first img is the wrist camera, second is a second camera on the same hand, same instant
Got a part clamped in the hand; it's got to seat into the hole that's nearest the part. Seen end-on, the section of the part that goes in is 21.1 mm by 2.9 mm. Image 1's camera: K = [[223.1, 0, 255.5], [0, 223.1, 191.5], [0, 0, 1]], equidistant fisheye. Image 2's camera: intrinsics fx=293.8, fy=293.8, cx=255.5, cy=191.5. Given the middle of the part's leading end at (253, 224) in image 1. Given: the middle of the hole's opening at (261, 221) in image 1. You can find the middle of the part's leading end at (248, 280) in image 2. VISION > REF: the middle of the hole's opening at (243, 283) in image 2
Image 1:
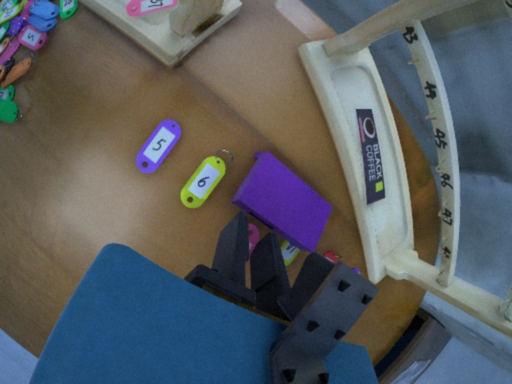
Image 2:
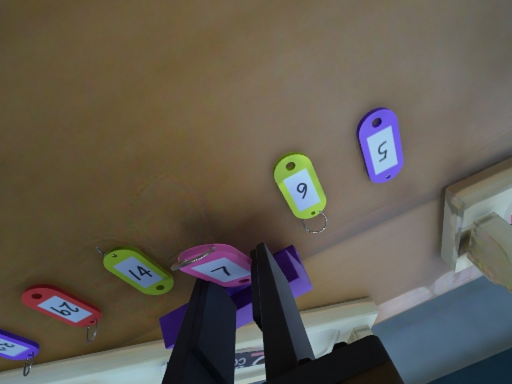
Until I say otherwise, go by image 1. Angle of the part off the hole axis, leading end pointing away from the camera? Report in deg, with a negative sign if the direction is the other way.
-4

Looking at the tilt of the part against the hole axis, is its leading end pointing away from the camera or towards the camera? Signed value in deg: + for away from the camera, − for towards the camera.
-4

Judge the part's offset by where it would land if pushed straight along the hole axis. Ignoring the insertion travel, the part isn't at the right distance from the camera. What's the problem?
It's too close to the camera.

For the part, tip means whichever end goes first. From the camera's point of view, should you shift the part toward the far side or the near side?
The far side

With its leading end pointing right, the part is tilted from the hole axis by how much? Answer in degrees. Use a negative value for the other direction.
+1

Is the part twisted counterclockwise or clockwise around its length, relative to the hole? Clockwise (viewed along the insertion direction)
clockwise

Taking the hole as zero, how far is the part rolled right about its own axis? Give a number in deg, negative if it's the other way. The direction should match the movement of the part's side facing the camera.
+12

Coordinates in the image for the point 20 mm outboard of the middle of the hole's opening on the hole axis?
(248, 244)

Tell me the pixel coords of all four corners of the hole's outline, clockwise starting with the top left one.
(248, 213), (251, 212), (274, 228), (271, 229)

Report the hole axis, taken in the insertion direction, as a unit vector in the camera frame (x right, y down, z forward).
[0.46, -0.80, 0.37]

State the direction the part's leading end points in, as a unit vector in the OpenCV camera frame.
[0.48, -0.82, 0.31]

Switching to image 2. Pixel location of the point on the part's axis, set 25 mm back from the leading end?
(225, 268)

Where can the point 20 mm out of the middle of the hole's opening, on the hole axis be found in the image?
(226, 277)

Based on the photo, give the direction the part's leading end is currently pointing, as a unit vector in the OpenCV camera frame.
[0.36, 0.44, 0.82]

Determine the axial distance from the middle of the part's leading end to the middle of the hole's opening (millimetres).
6.5

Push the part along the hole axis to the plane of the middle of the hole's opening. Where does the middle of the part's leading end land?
(253, 282)

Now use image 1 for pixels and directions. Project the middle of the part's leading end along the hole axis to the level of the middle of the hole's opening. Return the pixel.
(257, 217)

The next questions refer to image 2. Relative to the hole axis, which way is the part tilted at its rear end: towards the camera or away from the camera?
away

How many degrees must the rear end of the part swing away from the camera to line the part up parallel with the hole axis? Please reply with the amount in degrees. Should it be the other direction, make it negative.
-3

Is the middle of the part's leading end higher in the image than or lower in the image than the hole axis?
higher

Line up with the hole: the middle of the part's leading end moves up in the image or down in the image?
down
